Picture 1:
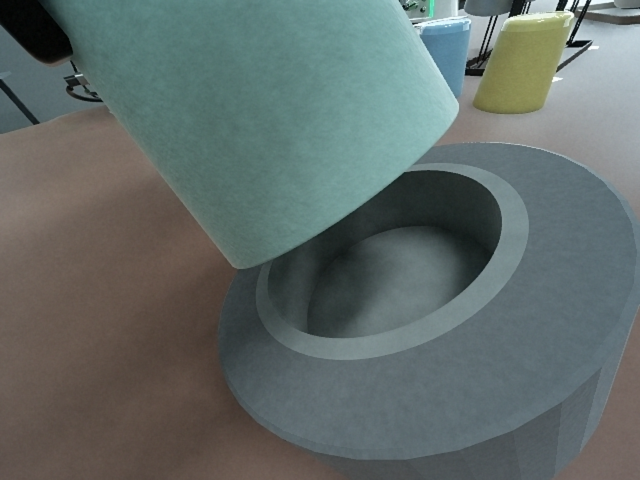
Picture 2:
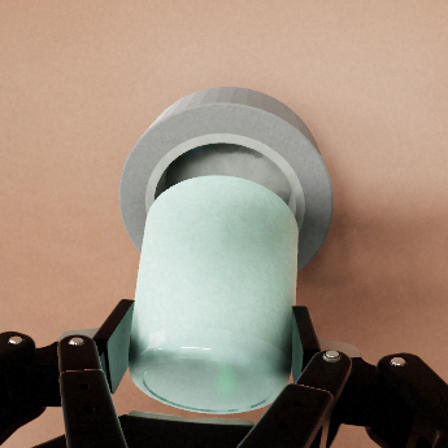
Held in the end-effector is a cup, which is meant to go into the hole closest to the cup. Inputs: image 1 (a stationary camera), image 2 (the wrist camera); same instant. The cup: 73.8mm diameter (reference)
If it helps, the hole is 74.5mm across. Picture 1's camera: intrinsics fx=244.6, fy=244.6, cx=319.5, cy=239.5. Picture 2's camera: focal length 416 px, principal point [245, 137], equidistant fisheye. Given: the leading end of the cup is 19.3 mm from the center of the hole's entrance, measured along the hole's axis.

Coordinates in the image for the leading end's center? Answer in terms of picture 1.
[329, 184]
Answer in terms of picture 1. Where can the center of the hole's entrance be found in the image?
[362, 233]
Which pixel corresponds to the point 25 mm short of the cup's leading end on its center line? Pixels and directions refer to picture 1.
[278, 109]
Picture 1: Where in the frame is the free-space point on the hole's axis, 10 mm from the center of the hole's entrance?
[350, 209]
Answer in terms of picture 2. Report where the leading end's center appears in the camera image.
[221, 236]
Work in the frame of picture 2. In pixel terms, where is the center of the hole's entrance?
[223, 210]
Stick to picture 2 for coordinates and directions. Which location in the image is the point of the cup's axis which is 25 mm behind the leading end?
[217, 275]
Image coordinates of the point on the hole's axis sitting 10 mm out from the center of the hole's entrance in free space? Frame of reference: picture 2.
[222, 219]
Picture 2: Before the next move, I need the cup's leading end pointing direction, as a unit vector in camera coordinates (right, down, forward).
[0.02, -0.51, 0.86]
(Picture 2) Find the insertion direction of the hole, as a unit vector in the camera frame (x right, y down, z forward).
[0.03, -0.30, 0.95]
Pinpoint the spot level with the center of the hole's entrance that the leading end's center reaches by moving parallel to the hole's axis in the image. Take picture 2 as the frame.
[224, 217]
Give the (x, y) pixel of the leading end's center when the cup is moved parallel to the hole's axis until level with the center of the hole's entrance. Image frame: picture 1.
[354, 231]
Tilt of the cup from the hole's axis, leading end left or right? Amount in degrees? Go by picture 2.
3 degrees left
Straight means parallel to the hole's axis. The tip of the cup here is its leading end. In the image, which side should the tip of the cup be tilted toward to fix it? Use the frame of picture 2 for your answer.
Right
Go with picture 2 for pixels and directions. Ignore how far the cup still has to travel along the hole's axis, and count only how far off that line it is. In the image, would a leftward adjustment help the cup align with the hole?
Yes
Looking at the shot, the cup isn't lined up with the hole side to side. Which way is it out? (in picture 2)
Right
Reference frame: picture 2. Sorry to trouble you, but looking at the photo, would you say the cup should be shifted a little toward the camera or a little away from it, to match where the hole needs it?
toward
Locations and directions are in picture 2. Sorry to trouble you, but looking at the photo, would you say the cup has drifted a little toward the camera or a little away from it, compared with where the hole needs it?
away
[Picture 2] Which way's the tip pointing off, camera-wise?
Toward the camera.
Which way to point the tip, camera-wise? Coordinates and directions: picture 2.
Away from the camera.
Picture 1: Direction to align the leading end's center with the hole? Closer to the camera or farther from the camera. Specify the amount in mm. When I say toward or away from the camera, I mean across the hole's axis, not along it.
3.4 mm closer
